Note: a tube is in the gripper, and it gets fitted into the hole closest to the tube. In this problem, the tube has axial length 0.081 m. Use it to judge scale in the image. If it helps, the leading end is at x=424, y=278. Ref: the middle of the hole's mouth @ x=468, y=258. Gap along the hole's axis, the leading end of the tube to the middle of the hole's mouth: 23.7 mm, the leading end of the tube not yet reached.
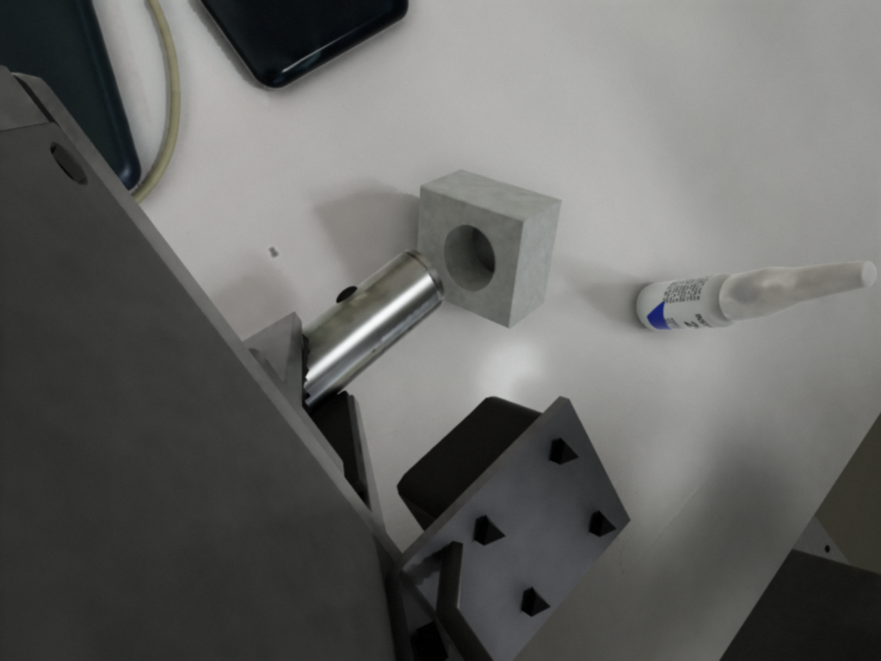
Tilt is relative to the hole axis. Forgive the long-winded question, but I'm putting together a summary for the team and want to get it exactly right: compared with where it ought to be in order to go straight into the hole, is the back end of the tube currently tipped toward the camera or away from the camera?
Away
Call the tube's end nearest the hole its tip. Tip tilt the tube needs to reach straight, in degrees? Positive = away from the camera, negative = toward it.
+21°
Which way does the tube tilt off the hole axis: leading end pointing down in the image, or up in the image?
up
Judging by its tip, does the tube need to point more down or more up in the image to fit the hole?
down
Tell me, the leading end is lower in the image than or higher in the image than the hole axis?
higher
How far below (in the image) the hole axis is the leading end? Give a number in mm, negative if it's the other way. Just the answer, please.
-1.7
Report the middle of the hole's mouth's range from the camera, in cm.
22.2 cm
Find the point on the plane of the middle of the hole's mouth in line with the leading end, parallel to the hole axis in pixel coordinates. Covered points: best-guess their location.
x=466, y=254
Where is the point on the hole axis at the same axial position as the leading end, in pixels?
x=427, y=282
